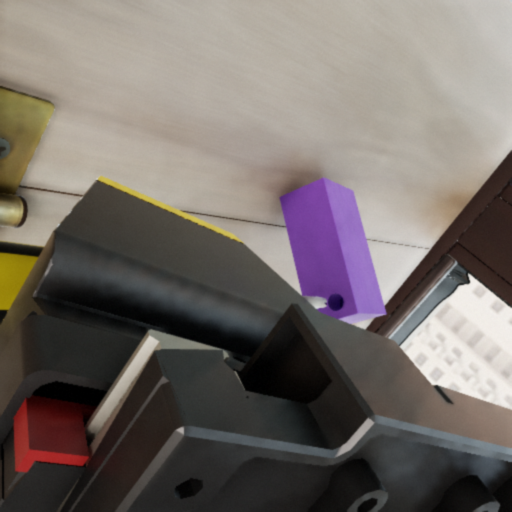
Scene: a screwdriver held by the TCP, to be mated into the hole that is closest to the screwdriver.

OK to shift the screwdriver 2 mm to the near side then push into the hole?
Not yet. That move goes the wrong way. Move the screwdriver 2 mm to the far side. Then guide it straight in.
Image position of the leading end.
[325, 302]
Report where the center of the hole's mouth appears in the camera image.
[335, 302]
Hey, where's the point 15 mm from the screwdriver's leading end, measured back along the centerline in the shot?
[309, 302]
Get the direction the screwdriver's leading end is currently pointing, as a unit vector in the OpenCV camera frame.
[0.55, 0.10, 0.83]
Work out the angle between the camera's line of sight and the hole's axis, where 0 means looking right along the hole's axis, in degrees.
27 degrees
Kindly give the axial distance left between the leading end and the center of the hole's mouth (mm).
13 mm
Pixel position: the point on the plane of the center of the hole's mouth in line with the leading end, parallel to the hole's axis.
[338, 303]
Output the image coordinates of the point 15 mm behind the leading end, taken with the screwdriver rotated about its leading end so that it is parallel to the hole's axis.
[309, 301]
